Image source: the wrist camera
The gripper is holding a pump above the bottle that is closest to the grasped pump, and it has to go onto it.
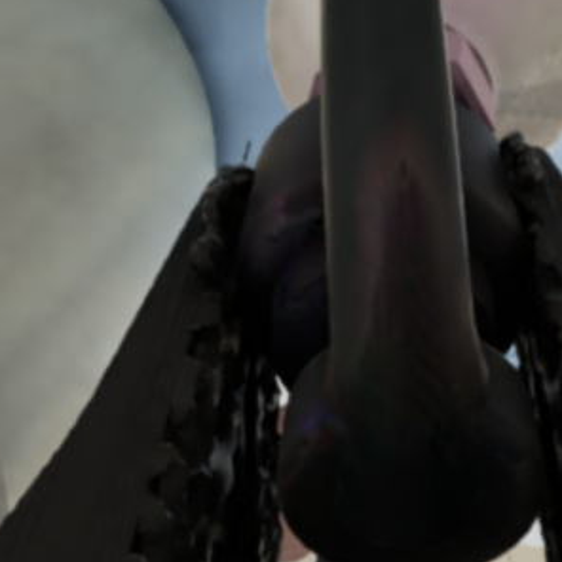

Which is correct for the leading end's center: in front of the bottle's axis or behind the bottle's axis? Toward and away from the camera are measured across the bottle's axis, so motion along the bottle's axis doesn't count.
behind

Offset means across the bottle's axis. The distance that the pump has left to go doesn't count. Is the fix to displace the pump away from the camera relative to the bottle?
No

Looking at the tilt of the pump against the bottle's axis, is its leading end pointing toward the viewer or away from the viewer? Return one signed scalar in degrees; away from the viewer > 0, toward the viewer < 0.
-5.1

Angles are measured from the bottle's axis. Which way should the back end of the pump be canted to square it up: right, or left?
It should be canted left.

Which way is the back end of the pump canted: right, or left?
It's canted right.
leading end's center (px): [383, 201]
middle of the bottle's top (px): [394, 136]
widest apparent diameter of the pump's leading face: 261 px
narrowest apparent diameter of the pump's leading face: 221 px
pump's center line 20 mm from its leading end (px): [385, 317]
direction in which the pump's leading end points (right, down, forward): [-0.02, -0.50, 0.86]
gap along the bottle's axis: 11 mm
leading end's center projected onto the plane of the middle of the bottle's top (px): [393, 163]
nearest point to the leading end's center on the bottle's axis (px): [383, 171]
